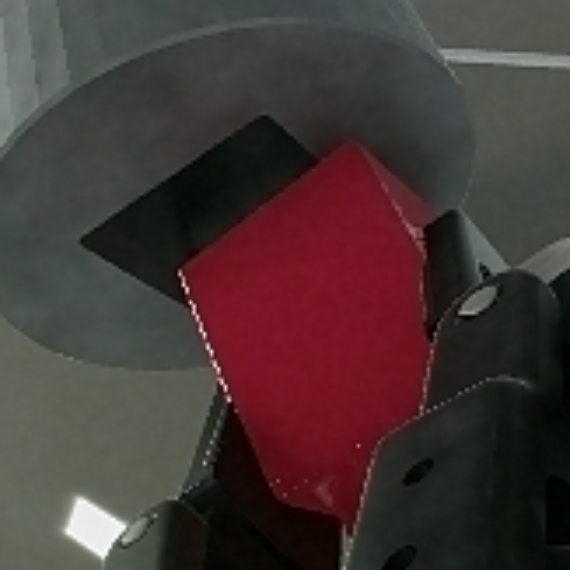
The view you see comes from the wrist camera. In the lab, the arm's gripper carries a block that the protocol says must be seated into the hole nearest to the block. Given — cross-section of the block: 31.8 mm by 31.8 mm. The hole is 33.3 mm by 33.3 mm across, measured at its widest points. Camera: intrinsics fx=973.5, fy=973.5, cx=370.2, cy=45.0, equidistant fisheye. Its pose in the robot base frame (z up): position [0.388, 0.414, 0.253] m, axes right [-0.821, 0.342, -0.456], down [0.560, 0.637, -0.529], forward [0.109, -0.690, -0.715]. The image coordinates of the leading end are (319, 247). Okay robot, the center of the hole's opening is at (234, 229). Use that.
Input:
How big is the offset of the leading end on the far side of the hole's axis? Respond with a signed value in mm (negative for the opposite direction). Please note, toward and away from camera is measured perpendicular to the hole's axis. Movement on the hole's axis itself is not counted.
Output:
+6.0
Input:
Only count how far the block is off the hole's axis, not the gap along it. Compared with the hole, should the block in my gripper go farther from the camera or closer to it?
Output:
It should go closer to the camera.
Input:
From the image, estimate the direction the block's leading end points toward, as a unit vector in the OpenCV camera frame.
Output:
[-0.40, -0.61, 0.68]
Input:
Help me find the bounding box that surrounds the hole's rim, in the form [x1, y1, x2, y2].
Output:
[74, 111, 380, 321]
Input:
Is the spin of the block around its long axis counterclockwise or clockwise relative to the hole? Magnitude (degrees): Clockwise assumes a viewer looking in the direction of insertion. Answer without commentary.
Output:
1.5° counterclockwise
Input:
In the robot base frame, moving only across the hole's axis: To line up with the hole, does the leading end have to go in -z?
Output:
No
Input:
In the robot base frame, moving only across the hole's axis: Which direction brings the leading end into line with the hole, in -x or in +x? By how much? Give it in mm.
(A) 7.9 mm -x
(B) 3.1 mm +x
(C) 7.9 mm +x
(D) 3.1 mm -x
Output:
C
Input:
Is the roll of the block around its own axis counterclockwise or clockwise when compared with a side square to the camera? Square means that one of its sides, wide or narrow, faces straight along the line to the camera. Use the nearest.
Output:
Counterclockwise
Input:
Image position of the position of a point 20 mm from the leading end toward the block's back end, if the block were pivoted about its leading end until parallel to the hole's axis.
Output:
(365, 358)
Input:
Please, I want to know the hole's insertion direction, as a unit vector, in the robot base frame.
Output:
[0.00, -1.00, 0.00]
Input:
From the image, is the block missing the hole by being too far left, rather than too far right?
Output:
No
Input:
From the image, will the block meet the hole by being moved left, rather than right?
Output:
Yes
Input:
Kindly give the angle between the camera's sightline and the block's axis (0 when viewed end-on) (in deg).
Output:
55.6
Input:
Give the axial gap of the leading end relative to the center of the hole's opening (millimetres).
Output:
4.0
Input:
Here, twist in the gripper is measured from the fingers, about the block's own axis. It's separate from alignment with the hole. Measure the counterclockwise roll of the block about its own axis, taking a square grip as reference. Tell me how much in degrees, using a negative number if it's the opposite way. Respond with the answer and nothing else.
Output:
0.0
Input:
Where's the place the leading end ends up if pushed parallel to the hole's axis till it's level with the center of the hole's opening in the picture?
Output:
(311, 226)
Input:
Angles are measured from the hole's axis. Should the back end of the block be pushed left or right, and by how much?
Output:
Left, 3.9°
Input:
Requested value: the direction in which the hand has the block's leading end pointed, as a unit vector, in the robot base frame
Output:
[0.07, -1.00, 0.02]
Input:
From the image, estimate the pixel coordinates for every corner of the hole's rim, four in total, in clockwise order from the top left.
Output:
(74, 241), (265, 111), (380, 215), (211, 321)
